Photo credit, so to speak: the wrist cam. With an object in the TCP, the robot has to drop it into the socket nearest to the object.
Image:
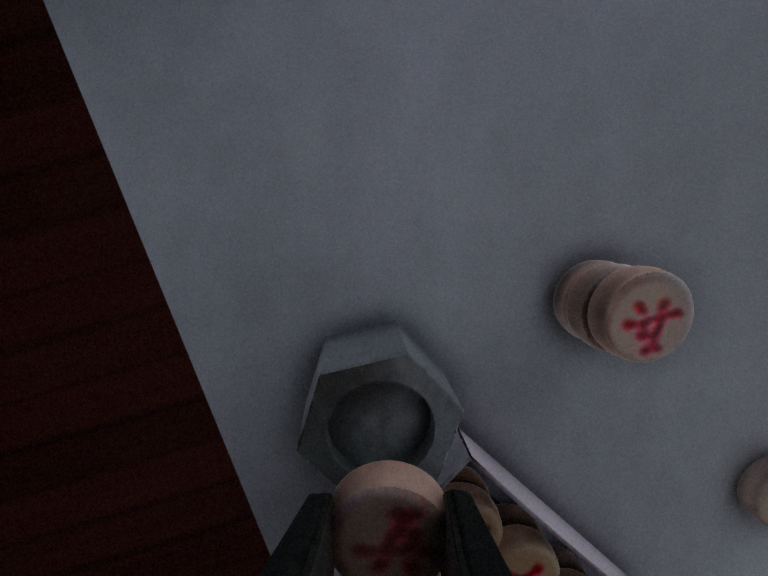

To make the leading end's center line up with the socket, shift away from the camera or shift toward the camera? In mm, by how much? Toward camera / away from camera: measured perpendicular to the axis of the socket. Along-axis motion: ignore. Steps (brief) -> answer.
Leading end at (388, 509), socket at (380, 431)
Gap along the axis ≈ 22.0 mm
Pushed straight in, it lands at (381, 452)
Its miss has a component of 20.3 px away from the camera
Scale that way ≈ 3.34 px/mm
Offset = 20.3 / 3.34 = 6.1 mm
So: 6.1 mm toward
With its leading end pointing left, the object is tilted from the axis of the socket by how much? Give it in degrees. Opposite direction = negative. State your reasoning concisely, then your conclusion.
Leading end at (388, 509)
10 mm back along its center line: (388, 544)
If it were straight, that would be at (393, 544)
The difference has a component of 5.5 px left
At about 5.03 px/mm, that's 5.5 / 5.03 = 1.1 mm
Its tail end leans asin(1.1 / 10) = 6° that way, so its leading end points right
So: -6
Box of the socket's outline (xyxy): [325, 380, 435, 480]
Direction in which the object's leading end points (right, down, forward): [0.03, -0.20, 0.98]
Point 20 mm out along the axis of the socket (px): (387, 479)
